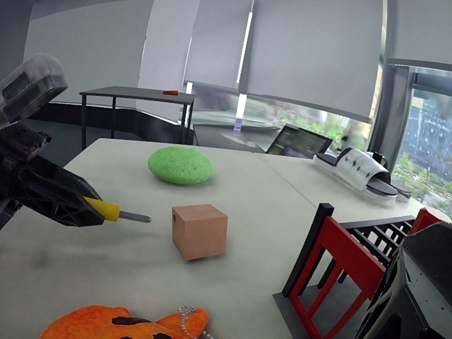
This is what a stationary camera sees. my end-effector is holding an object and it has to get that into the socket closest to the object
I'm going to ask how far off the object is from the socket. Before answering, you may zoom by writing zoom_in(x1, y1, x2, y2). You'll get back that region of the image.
zoom_in(100, 180, 200, 280)
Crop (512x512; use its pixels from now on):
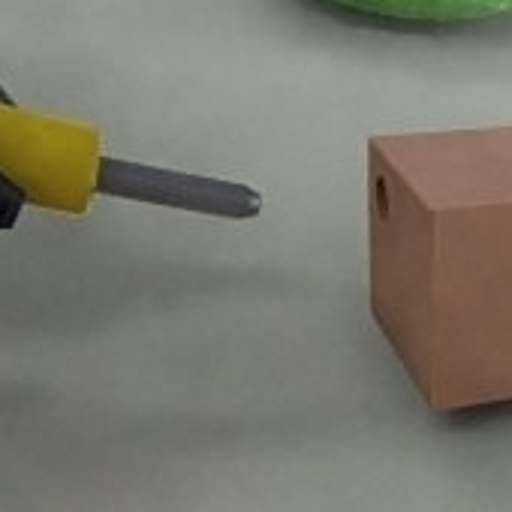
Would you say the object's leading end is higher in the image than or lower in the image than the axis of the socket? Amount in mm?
higher, 0.5 mm
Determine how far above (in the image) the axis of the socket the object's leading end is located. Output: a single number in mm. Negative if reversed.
0.5
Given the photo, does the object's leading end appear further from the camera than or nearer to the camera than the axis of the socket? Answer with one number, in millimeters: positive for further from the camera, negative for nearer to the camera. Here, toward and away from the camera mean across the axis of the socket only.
0.3
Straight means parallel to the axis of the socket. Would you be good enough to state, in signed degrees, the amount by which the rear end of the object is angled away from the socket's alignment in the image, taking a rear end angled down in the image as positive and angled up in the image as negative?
-14°
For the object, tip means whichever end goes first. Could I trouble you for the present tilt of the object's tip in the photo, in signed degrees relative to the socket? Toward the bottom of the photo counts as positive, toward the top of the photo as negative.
+14°
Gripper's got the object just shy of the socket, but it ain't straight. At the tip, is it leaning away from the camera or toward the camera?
Away
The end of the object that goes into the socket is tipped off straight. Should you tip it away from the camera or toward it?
toward
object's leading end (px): (258, 205)
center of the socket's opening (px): (382, 198)
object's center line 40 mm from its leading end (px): (22, 157)
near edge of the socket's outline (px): (387, 197)
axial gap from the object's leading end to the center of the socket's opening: 21.2 mm
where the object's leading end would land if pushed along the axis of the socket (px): (381, 195)
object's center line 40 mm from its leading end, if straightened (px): (19, 218)
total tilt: 15°
